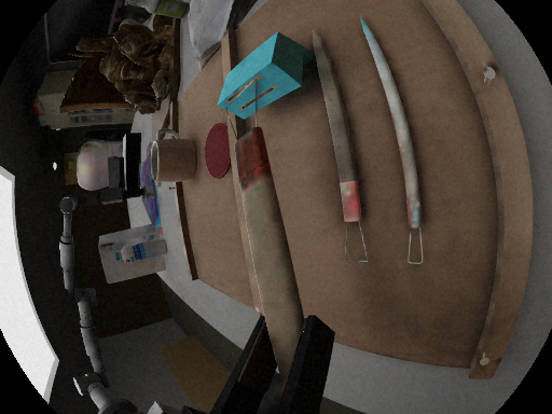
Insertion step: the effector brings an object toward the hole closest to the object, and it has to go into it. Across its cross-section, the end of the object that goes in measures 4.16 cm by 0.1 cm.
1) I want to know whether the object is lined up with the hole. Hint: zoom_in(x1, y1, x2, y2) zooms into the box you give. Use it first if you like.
zoom_in(110, 40, 340, 270)
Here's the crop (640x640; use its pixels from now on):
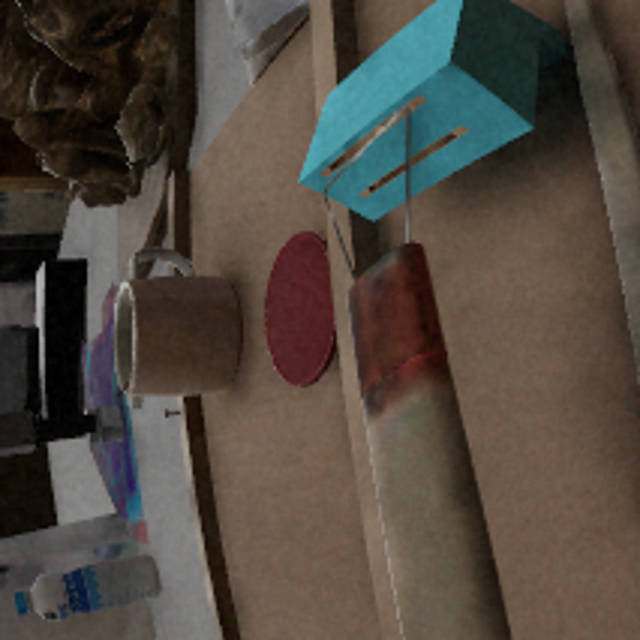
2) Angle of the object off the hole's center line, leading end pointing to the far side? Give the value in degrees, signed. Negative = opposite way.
11
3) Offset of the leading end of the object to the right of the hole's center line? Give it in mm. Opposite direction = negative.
-0.7
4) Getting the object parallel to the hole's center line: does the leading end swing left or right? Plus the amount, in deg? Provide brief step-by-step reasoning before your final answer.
Leading end at [362, 148]
50 mm back along its center line: [384, 276]
If it were straight, that would be at [327, 290]
The difference has a component of 51.9 px right
At about 3.86 px/mm, that's 51.9 / 3.86 = 13.4 mm
Its rear end leans asin(13.4 / 50) = 16° that way, so its leading end points left
=> 16 deg right
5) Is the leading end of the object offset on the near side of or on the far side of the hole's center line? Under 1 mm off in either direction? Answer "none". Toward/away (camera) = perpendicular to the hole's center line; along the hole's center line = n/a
Near side
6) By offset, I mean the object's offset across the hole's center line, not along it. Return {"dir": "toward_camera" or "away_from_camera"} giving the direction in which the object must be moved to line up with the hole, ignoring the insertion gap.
{"dir": "away_from_camera"}
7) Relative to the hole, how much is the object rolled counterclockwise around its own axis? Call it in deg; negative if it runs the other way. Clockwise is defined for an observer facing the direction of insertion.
-2
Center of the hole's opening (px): [367, 139]
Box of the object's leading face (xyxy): [322, 104, 408, 189]
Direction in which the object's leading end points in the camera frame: [-0.21, -0.94, 0.27]
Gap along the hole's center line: 7.1 mm
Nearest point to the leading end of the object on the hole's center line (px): [363, 155]
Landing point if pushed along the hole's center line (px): [367, 132]
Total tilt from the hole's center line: 19 deg
